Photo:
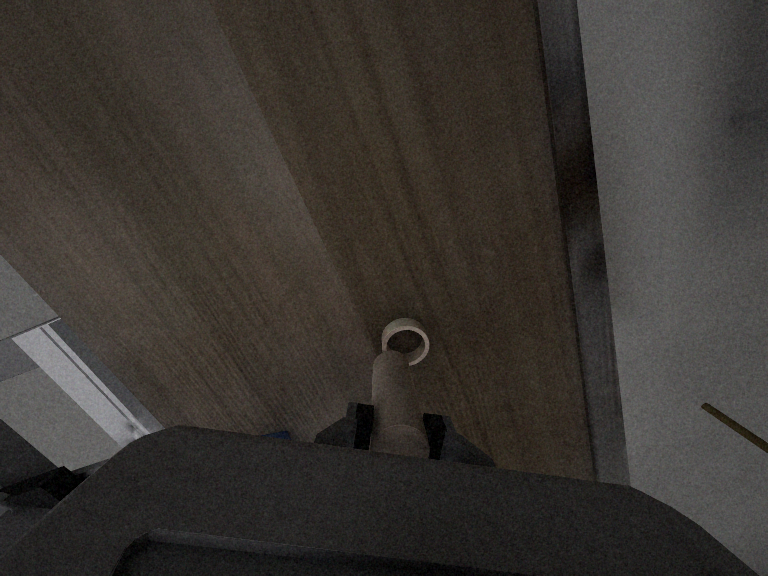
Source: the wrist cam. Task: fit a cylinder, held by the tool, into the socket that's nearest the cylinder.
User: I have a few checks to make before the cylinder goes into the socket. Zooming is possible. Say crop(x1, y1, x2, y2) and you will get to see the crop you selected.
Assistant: crop(300, 270, 530, 500)
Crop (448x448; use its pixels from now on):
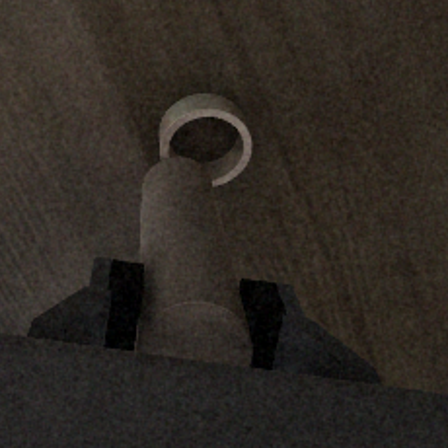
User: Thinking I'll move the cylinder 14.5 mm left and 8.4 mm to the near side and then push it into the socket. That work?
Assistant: No. That move goes the wrong way. Tilt the cylinder's rear end 11° to the far side, pivoting on its leading end. Move the cylinder 14.5 mm right and 8.4 mm to the near side. Then guide it straight in.
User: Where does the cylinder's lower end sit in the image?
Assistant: [177, 188]
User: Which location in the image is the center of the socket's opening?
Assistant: [205, 149]
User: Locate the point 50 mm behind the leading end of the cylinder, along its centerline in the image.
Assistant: [183, 262]
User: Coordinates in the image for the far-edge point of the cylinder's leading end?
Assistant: [182, 221]
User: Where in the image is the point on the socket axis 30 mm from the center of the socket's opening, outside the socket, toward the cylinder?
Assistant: [214, 194]
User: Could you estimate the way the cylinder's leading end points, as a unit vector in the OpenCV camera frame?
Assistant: [-0.02, -0.19, 0.98]
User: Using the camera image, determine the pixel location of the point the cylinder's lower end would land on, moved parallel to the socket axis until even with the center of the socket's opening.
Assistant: [175, 170]
